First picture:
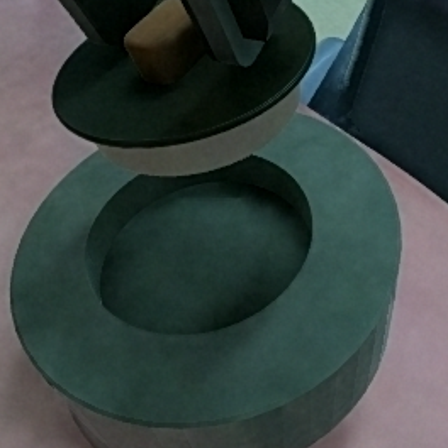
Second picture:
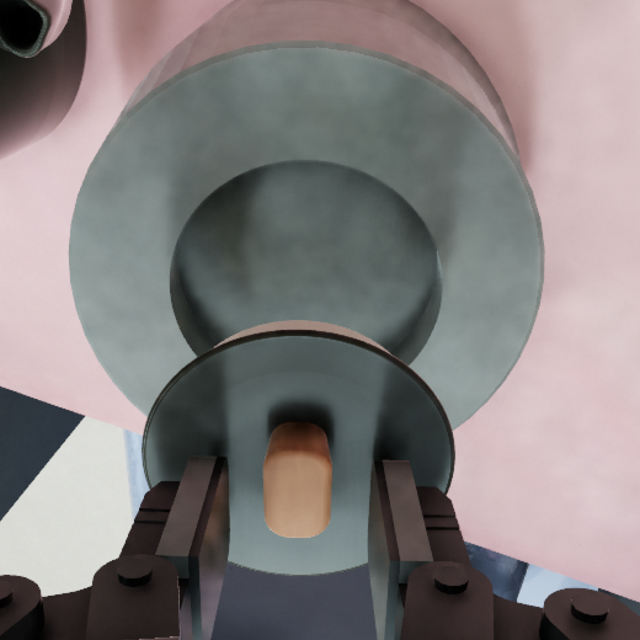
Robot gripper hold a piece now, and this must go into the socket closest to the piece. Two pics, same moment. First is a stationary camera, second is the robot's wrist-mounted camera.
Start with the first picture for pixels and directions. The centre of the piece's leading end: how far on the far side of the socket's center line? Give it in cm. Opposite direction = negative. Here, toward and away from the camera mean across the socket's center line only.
0.83
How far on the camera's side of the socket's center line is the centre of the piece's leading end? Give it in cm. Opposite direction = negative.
-0.83
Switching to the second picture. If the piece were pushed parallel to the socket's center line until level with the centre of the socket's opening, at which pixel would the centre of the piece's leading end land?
[303, 343]
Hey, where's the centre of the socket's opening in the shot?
[305, 295]
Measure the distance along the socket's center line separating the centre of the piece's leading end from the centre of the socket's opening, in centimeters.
3.24 cm
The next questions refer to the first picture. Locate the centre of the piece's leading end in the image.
[194, 101]
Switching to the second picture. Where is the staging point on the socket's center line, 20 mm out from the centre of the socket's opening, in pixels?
[303, 341]
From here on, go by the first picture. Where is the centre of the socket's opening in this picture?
[194, 231]
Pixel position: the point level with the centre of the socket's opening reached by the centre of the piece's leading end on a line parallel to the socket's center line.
[222, 198]
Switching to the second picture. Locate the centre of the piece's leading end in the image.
[299, 425]
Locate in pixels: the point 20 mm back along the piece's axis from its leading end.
[297, 490]
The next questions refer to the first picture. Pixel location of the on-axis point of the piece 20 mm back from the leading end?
[169, 26]
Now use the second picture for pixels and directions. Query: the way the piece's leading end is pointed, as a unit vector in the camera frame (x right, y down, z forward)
[0.01, -0.63, 0.78]
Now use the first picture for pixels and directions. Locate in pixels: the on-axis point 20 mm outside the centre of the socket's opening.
[176, 175]
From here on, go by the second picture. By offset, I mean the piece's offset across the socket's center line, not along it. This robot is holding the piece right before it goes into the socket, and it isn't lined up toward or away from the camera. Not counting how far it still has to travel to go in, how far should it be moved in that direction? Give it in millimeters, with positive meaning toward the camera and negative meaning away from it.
+12.5 mm
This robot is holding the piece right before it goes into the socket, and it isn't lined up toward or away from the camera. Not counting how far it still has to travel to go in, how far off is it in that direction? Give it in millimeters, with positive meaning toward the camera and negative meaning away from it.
-12.5 mm
